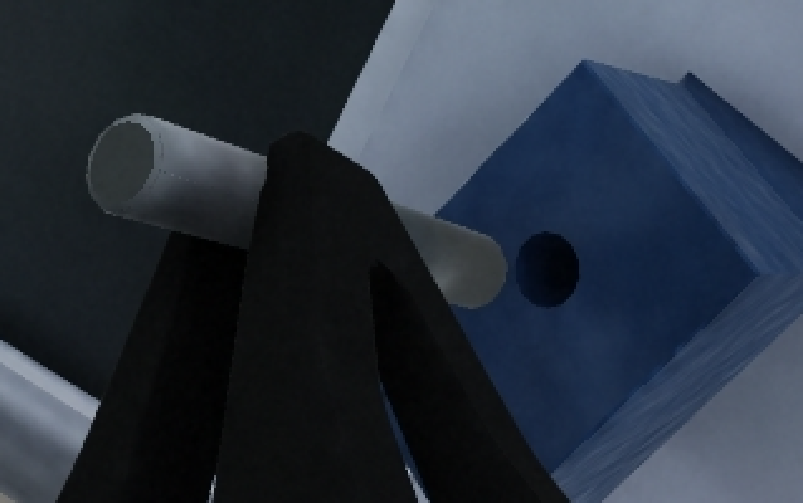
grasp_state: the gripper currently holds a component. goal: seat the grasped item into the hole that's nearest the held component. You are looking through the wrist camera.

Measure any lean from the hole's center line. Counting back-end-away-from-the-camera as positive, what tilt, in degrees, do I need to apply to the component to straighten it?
2 degrees
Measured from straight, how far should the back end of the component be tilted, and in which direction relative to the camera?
2°, away from the camera
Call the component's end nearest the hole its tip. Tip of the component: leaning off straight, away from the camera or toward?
Away
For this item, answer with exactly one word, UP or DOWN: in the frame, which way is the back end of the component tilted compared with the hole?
UP
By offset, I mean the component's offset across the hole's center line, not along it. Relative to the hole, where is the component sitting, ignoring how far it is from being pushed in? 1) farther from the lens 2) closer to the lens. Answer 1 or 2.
2
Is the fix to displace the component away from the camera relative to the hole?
Yes
